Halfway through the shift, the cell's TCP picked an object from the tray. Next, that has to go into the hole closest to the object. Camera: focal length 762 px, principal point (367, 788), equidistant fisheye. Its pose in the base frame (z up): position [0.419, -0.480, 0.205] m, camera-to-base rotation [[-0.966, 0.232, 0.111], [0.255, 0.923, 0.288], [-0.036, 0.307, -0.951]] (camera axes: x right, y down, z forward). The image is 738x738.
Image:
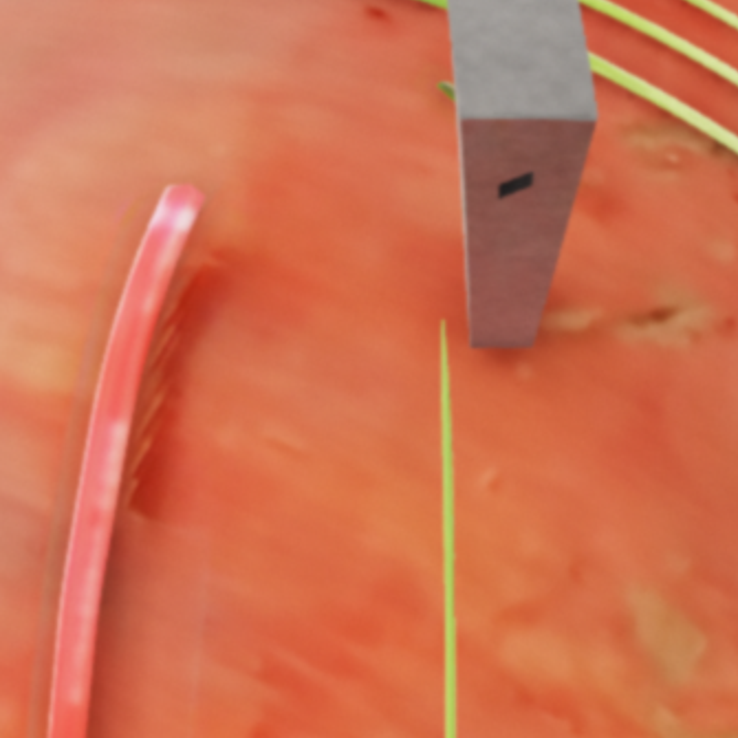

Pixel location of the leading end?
(442, 319)

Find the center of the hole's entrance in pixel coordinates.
(515, 185)

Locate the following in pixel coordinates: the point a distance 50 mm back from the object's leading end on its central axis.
(450, 674)

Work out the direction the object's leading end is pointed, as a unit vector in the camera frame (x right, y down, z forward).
[-0.01, -0.98, -0.18]

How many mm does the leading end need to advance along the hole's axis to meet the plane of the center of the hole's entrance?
22.5 mm

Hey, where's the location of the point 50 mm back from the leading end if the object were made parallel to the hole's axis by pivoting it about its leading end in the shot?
(454, 669)

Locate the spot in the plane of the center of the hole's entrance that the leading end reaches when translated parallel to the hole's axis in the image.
(434, 182)

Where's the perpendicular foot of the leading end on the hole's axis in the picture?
(526, 321)

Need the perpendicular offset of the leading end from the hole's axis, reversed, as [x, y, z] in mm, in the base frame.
[-11.4, 2.5, -0.5]

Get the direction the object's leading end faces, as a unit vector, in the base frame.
[-0.24, -0.96, -0.13]

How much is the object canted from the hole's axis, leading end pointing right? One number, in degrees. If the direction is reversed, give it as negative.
0

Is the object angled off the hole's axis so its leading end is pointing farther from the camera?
Yes

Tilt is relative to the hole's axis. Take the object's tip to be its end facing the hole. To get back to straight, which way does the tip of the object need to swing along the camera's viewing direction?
Toward the camera

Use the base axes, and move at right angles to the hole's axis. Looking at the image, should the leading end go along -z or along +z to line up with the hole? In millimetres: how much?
-z, 0.5 mm
